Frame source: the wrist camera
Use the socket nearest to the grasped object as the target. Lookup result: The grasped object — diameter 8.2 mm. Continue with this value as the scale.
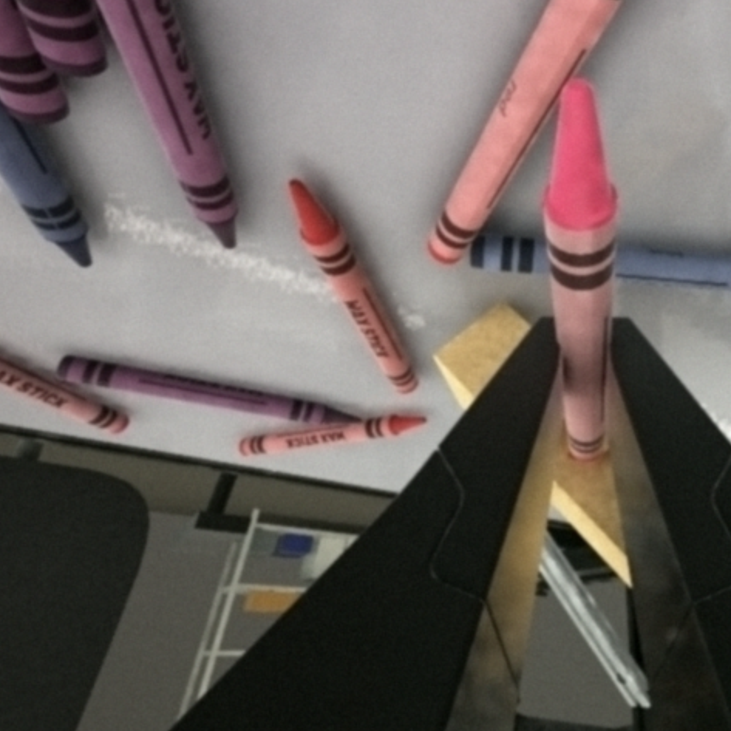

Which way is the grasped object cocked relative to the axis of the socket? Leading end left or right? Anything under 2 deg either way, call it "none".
none
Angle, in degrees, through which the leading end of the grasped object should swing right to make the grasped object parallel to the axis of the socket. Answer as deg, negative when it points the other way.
+1
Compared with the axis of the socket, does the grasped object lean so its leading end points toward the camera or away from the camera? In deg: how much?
1 deg toward
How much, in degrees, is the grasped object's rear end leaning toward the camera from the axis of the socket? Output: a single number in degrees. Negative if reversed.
-1
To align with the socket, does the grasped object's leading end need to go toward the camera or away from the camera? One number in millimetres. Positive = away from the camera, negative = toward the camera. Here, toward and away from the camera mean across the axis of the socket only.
+3
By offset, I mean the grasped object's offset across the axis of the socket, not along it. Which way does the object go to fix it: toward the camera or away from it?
Away from the camera, 3 mm.
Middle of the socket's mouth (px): (584, 434)
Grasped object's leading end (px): (586, 445)
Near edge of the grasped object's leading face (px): (587, 462)
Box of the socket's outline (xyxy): [558, 409, 611, 461]
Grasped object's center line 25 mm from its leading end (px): (585, 401)
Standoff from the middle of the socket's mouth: 1 mm
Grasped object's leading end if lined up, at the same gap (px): (584, 433)
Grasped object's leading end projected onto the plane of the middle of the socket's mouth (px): (586, 447)
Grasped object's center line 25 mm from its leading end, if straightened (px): (583, 403)
